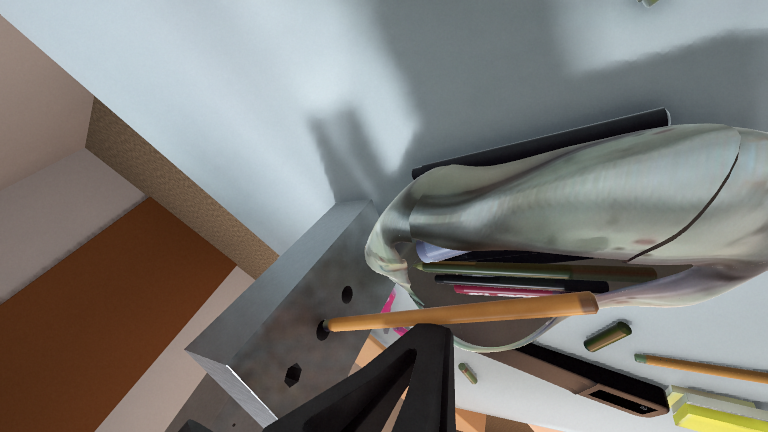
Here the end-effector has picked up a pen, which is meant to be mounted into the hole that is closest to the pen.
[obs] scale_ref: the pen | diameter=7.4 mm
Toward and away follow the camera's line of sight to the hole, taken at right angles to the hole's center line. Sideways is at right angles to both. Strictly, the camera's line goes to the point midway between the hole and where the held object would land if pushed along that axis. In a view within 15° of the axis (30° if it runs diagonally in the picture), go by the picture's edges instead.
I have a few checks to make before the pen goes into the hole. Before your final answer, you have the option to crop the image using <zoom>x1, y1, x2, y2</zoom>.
<zoom>290, 270, 390, 370</zoom>
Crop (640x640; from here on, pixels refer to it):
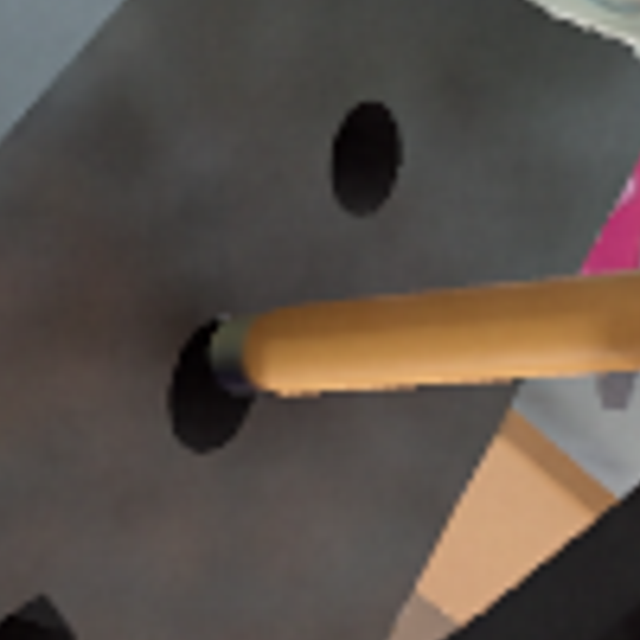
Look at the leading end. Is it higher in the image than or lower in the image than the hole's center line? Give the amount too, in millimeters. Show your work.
Leading end at (228, 354), hole at (214, 384)
Gap along the axis ≈ 1.0 mm
Pushed straight in, it lands at (220, 353)
Its miss has a component of 31.8 px up in the image
Scale that way ≈ 11.64 px/mm
Offset = 31.8 / 11.64 = 2.7 mm
Answer: higher, 2.7 mm
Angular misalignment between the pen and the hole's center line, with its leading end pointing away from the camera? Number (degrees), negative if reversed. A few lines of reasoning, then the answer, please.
If it were straight, the pen would be seen about 49° from end-on
It's seen about 41° from end-on
Its rear end leans 49 - 41 = 8° toward the camera, so its leading end points away from the camera
Answer: +8
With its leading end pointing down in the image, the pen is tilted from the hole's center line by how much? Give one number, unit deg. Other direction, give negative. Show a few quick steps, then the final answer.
Leading end at (228, 354)
30 mm back along its center line: (466, 333)
If it were straight, that would be at (491, 404)
The difference has a component of 63.2 px up in the image
At about 12.73 px/mm, that's 63.2 / 12.73 = 5.0 mm
Its rear end leans asin(5.0 / 30) = 10° that way, so its leading end points down in the image
Answer: +10
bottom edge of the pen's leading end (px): (223, 392)
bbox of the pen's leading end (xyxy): [201, 317, 254, 392]
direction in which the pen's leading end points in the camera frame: [-0.78, 0.27, 0.56]
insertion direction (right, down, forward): [-0.85, 0.06, 0.52]
